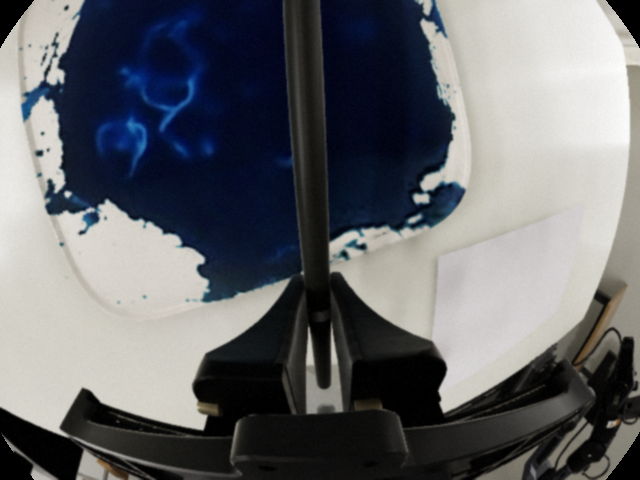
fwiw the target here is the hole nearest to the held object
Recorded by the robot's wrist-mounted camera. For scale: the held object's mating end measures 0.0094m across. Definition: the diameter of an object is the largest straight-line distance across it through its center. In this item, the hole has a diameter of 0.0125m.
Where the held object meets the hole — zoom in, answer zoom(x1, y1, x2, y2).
zoom(260, 320, 380, 440)
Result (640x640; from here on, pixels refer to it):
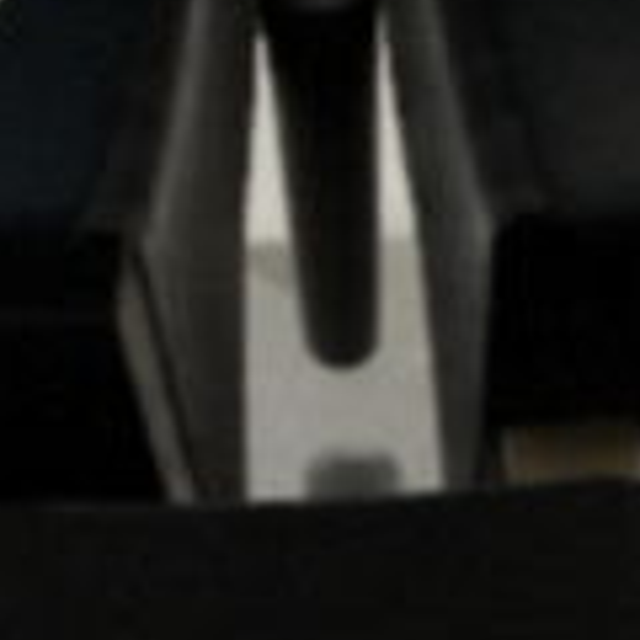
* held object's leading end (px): (343, 356)
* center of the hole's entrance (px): (352, 482)
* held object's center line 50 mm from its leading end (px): (320, 20)
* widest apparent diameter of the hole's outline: 101 px
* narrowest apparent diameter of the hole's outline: 81 px
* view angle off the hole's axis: 30°
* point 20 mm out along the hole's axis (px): (349, 399)
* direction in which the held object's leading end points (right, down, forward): [0.05, 0.92, 0.39]
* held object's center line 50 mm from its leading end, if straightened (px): (327, 14)
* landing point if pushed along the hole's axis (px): (349, 498)
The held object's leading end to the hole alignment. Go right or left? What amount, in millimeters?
right, 0.4 mm
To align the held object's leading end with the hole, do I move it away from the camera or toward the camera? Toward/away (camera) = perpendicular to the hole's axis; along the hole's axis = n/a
away
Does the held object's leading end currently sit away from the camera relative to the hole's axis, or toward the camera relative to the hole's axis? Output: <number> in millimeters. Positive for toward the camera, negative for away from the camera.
2.5
